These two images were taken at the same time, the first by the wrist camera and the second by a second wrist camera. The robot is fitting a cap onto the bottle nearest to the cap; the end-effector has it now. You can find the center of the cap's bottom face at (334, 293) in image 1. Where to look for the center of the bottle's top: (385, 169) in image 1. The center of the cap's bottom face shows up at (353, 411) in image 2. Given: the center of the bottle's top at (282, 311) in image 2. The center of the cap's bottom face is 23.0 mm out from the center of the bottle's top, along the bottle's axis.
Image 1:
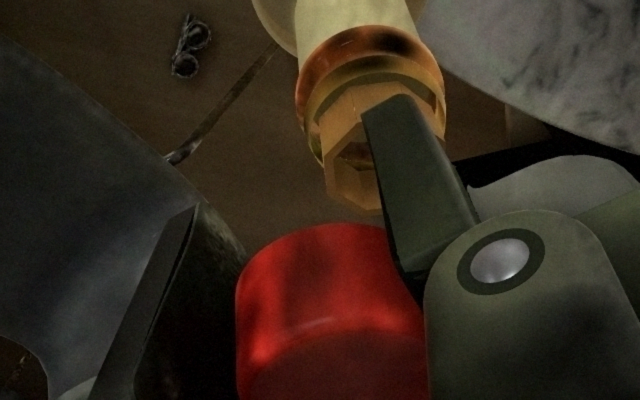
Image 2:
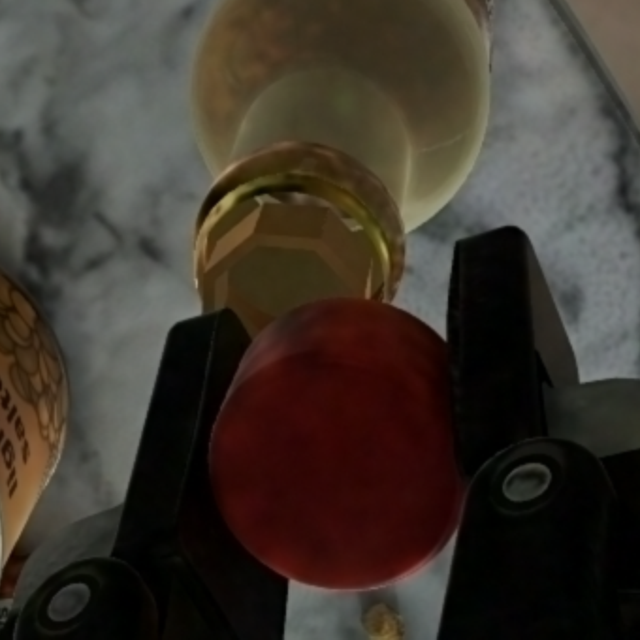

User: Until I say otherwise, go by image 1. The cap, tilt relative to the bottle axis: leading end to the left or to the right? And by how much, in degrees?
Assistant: Left, 2°
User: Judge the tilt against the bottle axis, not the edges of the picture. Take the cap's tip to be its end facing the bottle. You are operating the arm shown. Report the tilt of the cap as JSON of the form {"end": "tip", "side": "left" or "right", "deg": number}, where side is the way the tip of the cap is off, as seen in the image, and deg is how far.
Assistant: {"end": "tip", "side": "left", "deg": 2}
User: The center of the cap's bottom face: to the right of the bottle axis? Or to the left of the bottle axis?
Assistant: Left
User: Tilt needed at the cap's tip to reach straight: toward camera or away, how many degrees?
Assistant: Away, 2°
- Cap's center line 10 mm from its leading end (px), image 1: (346, 362)
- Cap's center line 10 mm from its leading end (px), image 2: (342, 457)
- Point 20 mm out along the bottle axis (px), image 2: (259, 390)
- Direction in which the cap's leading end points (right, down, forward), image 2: [0.12, -0.31, 0.94]
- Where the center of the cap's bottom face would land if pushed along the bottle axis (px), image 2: (370, 317)
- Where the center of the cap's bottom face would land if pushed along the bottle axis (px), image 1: (320, 178)
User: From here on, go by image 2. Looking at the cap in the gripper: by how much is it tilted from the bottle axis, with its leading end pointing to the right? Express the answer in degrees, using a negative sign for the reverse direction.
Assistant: 2
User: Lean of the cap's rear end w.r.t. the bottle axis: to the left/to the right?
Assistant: Left
